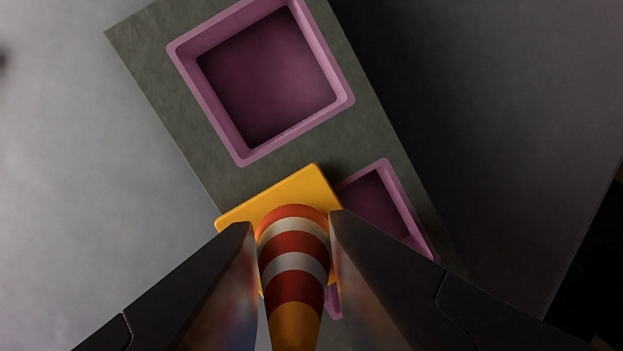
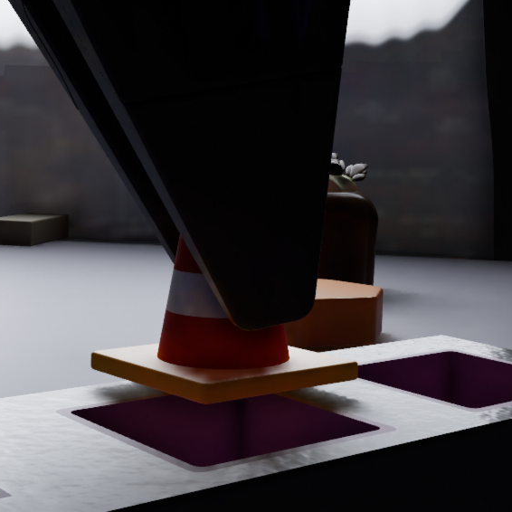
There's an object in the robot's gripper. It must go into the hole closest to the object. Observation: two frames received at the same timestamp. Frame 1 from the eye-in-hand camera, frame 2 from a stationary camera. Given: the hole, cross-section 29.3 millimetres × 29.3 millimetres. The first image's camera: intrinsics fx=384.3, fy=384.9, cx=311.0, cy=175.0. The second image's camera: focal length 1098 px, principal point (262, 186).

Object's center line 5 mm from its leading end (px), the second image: (223, 339)
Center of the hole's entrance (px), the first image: (359, 242)
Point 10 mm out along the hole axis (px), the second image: (225, 343)
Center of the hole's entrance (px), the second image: (223, 419)
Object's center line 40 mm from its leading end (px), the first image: (294, 338)
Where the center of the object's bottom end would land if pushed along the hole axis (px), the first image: (294, 235)
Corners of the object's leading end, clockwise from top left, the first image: (214, 219), (315, 160), (372, 256), (275, 311)
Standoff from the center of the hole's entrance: 2.3 mm
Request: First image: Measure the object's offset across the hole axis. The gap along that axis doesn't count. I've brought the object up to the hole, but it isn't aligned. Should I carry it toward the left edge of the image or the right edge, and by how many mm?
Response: The right edge, 15.1 mm
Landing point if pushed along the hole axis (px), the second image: (222, 390)
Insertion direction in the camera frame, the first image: [-0.06, -0.19, 0.98]
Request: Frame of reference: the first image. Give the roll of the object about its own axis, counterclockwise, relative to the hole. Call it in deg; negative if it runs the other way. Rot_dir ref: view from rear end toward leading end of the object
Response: 1
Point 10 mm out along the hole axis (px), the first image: (366, 258)
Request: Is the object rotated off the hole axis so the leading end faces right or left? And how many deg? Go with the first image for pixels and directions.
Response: Right, 1 deg
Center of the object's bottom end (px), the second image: (223, 374)
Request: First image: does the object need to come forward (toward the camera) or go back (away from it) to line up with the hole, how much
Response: back, 6.3 mm
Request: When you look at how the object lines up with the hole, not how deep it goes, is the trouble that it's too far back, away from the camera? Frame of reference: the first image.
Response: No
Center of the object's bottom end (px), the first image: (294, 238)
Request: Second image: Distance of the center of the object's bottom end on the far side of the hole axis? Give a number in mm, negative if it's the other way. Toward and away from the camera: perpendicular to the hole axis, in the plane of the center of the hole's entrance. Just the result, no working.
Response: 16.4
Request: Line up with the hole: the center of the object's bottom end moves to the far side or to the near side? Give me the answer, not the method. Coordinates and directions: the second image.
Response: Near side
